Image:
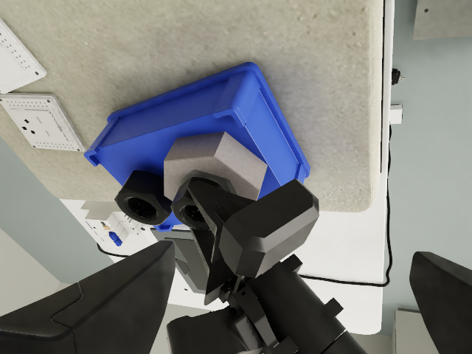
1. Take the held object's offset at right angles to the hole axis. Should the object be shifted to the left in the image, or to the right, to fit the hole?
It should be shifted to the right.
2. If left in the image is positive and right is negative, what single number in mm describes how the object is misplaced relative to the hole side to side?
+3.4 mm
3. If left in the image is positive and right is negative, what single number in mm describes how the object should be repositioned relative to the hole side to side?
-3.4 mm
